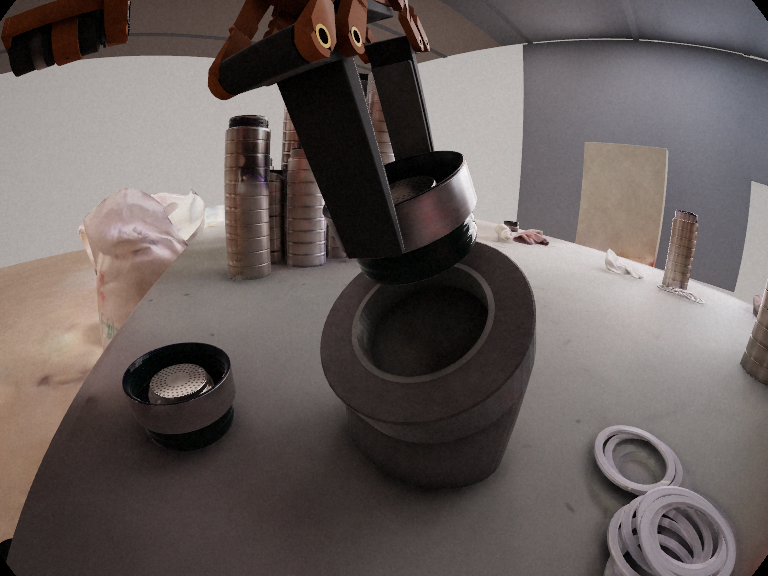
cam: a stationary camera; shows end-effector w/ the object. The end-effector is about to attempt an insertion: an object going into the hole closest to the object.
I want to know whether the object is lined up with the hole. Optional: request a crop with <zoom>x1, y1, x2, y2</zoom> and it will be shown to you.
<zoom>250, 120, 560, 430</zoom>
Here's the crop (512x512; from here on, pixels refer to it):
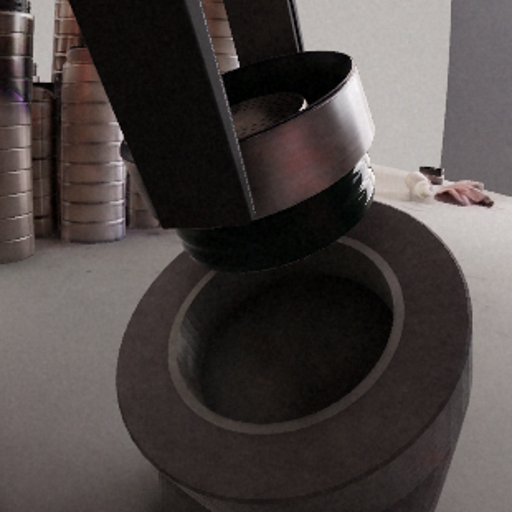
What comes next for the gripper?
Tilt the object's back end 9.9° closer to the camera, pivoting on its leading end. Shift the object 0.0124 m left and 0.0317 m closer to the camera. Then guide it straight in.
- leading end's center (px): (278, 209)
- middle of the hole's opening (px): (279, 320)
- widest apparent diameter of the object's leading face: 197 px
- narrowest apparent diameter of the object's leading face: 95 px
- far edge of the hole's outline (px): (252, 250)
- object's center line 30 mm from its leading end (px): (242, 120)
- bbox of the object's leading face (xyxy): [187, 159, 374, 273]
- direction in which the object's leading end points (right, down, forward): [0.37, 0.76, 0.54]
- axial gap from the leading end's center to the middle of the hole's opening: 0.0097 m
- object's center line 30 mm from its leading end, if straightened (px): (243, 128)
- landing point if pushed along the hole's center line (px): (287, 232)
